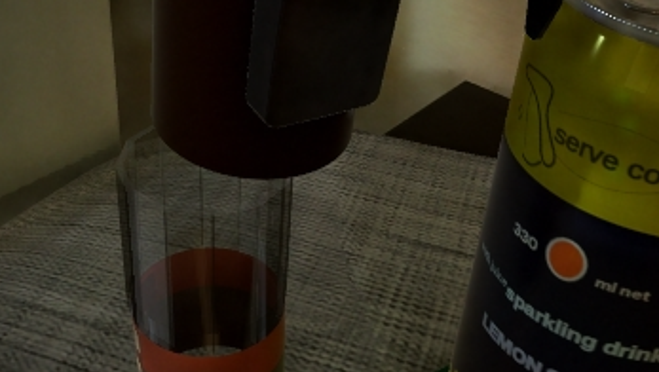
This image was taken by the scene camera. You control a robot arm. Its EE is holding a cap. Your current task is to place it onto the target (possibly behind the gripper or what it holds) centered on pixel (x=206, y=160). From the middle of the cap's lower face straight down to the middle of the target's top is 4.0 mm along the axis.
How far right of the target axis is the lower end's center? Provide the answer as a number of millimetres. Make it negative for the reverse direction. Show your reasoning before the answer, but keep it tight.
Lower end at (252, 116), target at (206, 160)
Gap along the axis ≈ 4.0 mm
Pushed straight on, it lands at (252, 133)
Its miss has a component of 45.6 px right
Scale that way ≈ 5.27 px/mm
Offset = 45.6 / 5.27 = 8.7 mm
Final answer: +8.7

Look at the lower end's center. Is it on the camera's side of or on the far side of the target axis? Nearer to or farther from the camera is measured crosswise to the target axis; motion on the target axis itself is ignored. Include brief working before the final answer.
Lower end at (252, 116), target at (206, 160)
Gap along the axis ≈ 4.0 mm
Pushed straight on, it lands at (252, 133)
Its miss has a component of 27.3 px away from the camera
Scale that way ≈ 2.95 px/mm
Offset = 27.3 / 2.95 = 9.3 mm
Final answer: far side

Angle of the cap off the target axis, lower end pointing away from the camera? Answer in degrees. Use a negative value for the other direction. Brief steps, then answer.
Lower end at (252, 116)
10 mm back along its center line: (258, 72)
If it were straight, that would be at (253, 70)
The difference has a component of 1.6 px towards the camera
At about 2.63 px/mm, that's 1.6 / 2.63 = 0.6 mm
Its back end leans asin(0.6 / 10) = 3° that way, so its lower end points away from the camera
Final answer: +3

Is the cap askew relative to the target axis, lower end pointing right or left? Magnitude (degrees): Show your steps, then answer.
Lower end at (252, 116)
10 mm back along its center line: (258, 72)
If it were straight, that would be at (253, 70)
The difference has a component of 4.2 px right
At about 5.4 px/mm, that's 4.2 / 5.4 = 0.8 mm
Its back end leans asin(0.8 / 10) = 5° that way, so its lower end points left
Final answer: left, 5°

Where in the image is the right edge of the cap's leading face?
(352, 123)

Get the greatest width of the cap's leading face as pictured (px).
202 px

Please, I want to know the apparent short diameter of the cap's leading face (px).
116 px

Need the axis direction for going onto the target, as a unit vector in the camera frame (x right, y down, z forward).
[-0.03, 0.83, 0.56]

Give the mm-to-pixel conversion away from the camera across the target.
3.1

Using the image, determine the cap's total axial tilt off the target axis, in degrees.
6°
